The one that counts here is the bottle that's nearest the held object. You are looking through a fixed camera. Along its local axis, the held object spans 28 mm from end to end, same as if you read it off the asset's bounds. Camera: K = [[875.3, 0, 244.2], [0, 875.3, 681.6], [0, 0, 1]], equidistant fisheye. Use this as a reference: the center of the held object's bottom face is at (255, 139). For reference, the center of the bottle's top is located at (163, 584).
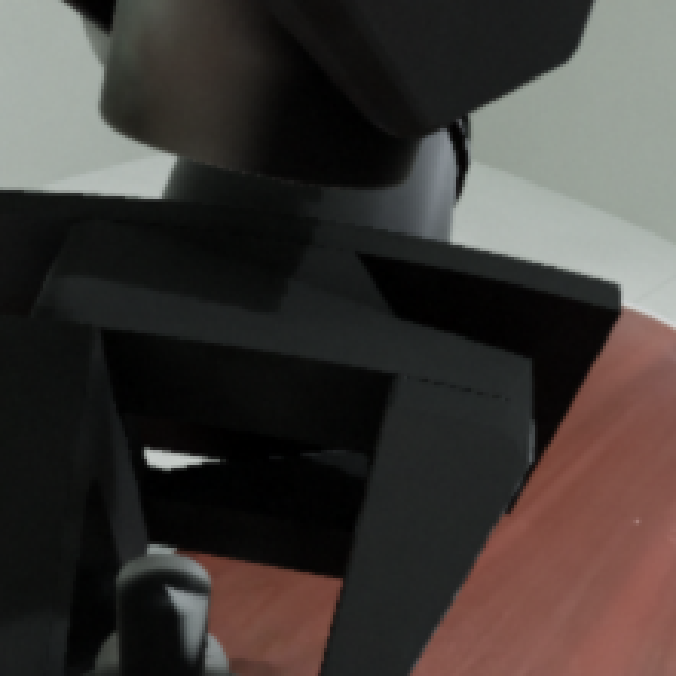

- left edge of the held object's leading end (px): (97, 113)
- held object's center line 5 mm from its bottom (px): (272, 70)
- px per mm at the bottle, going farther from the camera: 7.4
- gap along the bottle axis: 42.0 mm
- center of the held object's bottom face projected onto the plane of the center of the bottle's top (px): (221, 589)
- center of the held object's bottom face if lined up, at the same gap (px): (171, 134)
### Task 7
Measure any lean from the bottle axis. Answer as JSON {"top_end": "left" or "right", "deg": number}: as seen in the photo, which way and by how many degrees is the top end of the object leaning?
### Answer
{"top_end": "right", "deg": 8}
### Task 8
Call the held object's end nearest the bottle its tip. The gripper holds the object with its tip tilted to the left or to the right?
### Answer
The tip is tilted to the left.
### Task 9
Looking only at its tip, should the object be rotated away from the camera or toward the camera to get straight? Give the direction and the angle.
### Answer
Away from the camera, 2°
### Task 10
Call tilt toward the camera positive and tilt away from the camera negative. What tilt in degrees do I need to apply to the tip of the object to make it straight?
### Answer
-2°
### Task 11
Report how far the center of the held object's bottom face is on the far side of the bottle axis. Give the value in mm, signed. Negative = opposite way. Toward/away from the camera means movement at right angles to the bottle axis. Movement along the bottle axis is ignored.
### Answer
-0.5
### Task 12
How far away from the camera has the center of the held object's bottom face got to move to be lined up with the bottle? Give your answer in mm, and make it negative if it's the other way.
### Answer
0.5
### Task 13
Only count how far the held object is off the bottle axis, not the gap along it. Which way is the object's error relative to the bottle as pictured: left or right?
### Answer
Right
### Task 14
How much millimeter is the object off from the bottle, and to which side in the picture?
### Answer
5.5 mm to the right
